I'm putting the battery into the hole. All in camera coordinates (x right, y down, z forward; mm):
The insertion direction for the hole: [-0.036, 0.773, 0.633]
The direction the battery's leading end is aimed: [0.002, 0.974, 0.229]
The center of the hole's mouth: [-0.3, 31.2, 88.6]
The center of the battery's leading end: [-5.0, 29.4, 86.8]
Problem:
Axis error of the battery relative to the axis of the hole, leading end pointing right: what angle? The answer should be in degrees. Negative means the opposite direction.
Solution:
2
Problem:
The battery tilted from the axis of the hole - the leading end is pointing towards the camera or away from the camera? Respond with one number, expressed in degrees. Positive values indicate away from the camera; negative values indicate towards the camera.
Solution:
-26
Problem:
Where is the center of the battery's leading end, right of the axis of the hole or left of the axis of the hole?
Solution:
left
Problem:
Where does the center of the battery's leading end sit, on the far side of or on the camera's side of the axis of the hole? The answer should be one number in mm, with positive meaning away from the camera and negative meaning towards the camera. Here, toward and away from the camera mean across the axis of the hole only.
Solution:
-0.3
